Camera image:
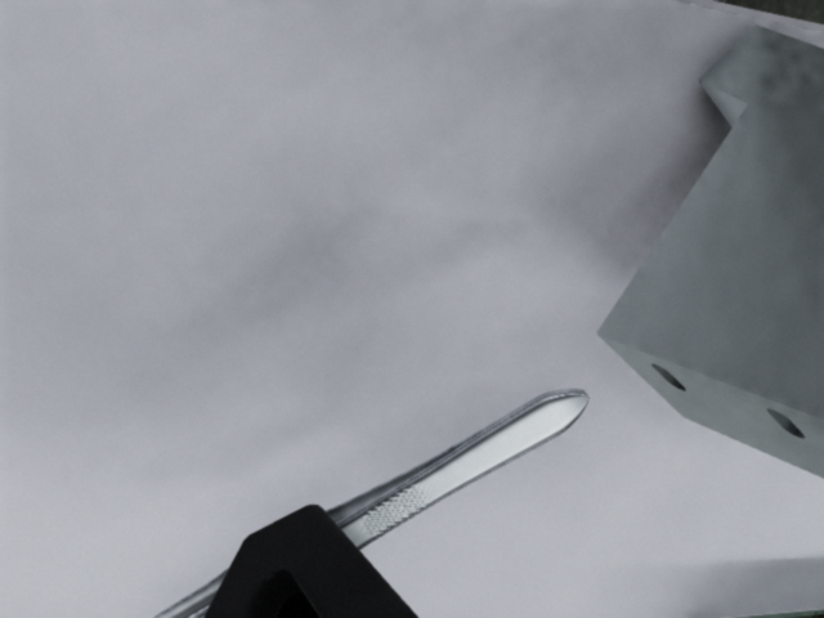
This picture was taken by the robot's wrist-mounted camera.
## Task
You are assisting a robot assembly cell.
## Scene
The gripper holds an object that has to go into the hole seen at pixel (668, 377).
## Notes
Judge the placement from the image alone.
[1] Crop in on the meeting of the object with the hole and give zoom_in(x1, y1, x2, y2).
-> zoom_in(380, 228, 770, 618)
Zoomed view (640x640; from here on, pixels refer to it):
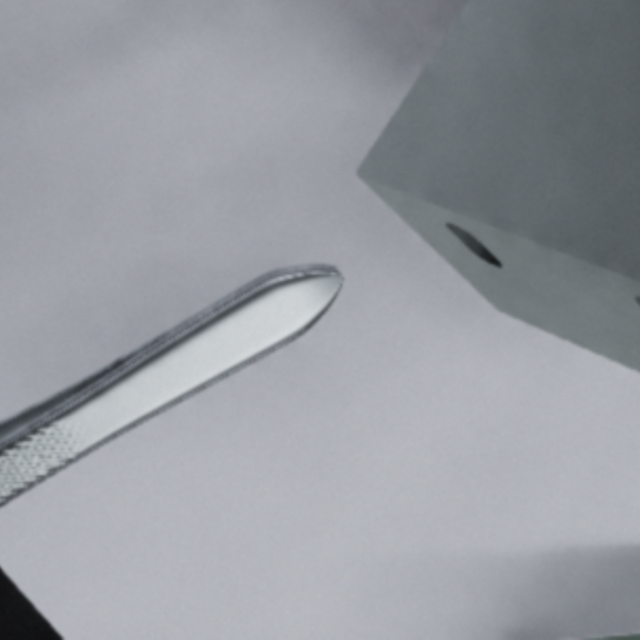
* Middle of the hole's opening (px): [474, 245]
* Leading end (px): [339, 272]
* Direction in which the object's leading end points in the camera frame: [0.86, -0.50, -0.05]
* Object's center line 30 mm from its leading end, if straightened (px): [173, 525]
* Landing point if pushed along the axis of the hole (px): [392, 191]
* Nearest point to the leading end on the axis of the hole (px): [421, 327]
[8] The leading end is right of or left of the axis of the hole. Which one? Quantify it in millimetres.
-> Left, 9.6 mm
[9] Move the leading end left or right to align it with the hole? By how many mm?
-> Right, 9.6 mm
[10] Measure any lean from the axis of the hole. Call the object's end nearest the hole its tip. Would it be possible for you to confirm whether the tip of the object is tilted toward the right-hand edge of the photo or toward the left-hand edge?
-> It is tilted toward the right-hand edge.
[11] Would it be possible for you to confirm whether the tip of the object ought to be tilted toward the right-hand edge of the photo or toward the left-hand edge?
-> It ought to be tilted toward the left-hand edge.
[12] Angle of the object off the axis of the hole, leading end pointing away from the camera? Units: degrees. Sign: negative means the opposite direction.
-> -4
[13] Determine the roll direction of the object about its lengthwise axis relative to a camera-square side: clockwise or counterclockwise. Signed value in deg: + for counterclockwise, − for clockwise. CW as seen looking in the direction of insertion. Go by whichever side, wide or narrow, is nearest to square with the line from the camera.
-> -31
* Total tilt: 27°
